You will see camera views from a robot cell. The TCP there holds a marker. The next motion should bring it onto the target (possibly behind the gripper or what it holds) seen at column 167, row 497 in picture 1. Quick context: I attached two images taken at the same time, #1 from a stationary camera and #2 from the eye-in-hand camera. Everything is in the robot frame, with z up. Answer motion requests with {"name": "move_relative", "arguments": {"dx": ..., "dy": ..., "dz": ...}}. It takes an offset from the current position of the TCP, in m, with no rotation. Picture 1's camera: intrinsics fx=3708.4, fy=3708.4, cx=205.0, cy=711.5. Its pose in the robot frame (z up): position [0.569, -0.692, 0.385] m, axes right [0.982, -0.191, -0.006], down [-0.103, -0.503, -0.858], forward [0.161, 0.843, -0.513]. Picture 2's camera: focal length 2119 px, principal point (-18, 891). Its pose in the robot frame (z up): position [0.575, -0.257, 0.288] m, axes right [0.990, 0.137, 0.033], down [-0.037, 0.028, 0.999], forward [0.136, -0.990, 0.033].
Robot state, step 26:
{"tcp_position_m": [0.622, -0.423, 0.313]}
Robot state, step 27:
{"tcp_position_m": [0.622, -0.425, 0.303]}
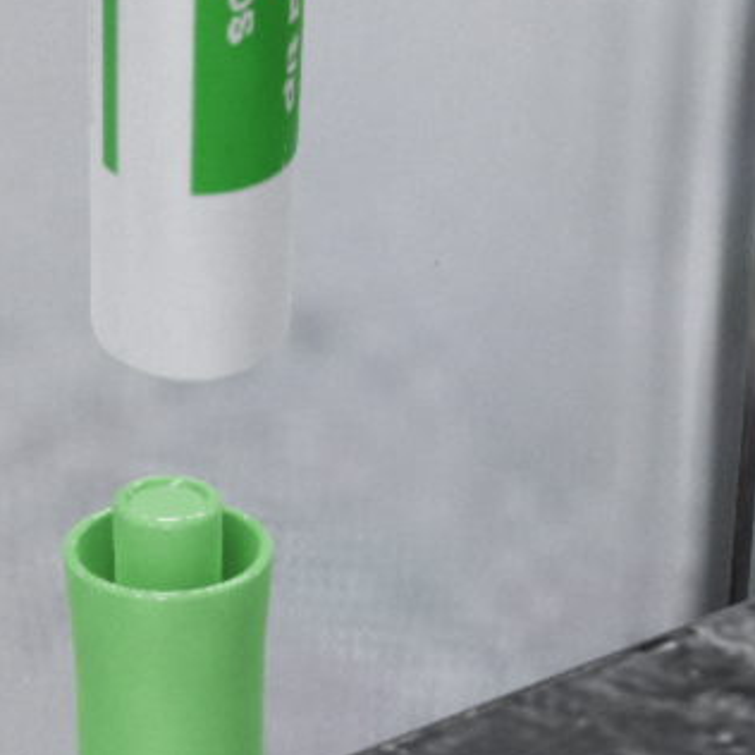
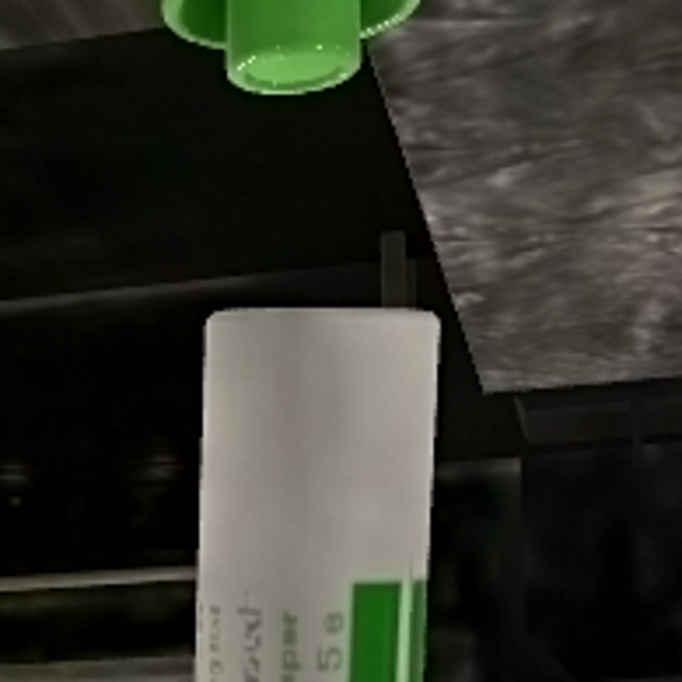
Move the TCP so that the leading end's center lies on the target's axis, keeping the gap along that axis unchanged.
{"name": "move_relative", "arguments": {"dx": -0.002, "dy": 0.001, "dz": 0.000}}
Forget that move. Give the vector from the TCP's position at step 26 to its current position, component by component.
[0.000, -0.002, -0.010]
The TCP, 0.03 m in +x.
{"name": "move_relative", "arguments": {"dx": 0.030, "dy": 0.000, "dz": 0.000}}
